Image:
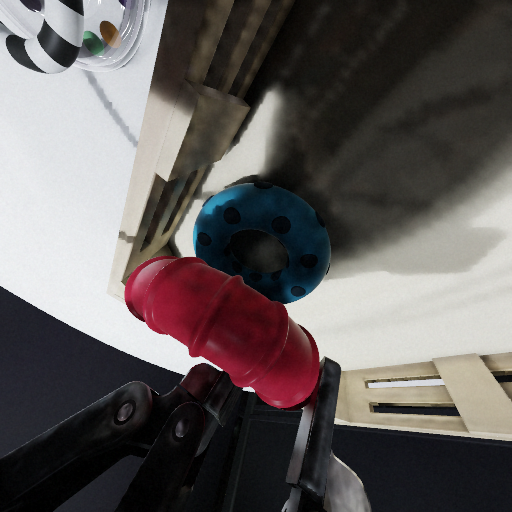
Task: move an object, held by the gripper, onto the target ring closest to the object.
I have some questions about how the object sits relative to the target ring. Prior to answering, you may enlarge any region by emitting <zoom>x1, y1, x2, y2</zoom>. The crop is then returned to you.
<zoom>110, 150, 350, 390</zoom>
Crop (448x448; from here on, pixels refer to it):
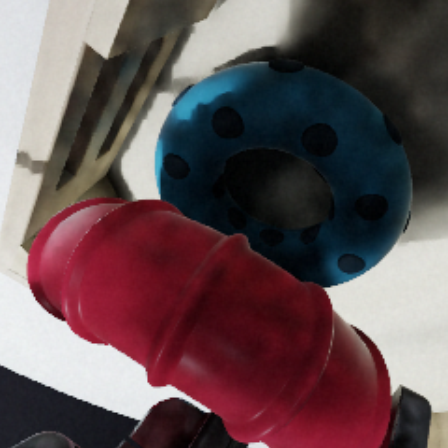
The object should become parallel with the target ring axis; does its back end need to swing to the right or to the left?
Right
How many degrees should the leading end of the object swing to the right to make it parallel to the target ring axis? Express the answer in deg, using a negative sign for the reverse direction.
-8
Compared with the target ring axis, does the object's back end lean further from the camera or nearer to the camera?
Further
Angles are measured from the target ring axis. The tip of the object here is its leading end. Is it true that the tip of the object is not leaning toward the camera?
No
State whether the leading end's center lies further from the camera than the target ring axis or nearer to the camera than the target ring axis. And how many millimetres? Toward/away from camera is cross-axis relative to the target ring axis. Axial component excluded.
Further, 5 mm
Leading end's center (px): (236, 290)
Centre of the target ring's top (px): (265, 219)
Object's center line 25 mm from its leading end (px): (186, 375)
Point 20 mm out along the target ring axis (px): (247, 262)
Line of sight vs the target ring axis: 44°
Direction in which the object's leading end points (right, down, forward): [0.46, -0.71, 0.53]
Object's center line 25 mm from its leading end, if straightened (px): (201, 377)
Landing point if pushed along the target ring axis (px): (261, 229)
